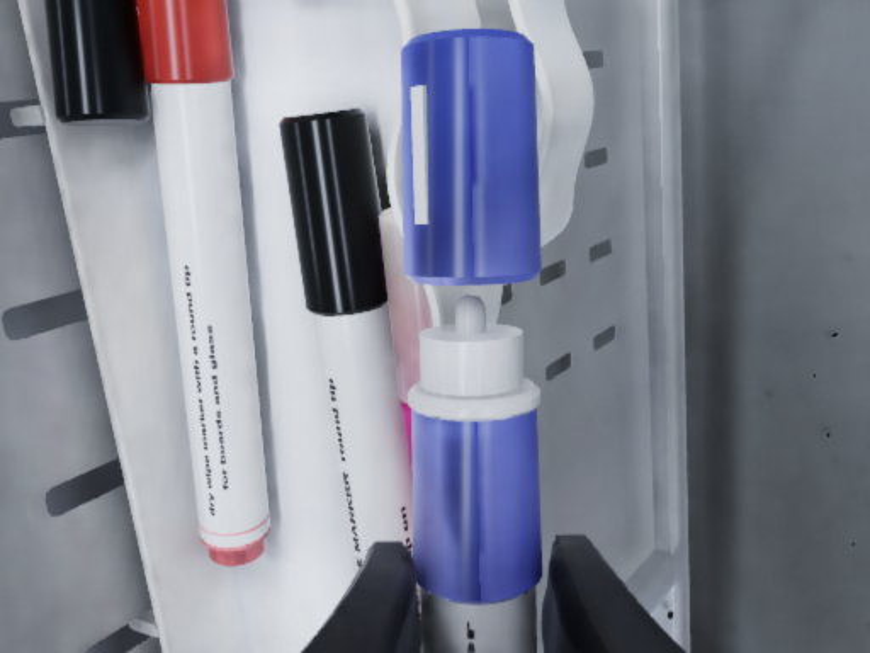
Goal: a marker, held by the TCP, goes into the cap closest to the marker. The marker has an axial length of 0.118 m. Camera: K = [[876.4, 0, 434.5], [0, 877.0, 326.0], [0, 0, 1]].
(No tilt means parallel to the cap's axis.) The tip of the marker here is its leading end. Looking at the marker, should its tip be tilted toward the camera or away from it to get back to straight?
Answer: away
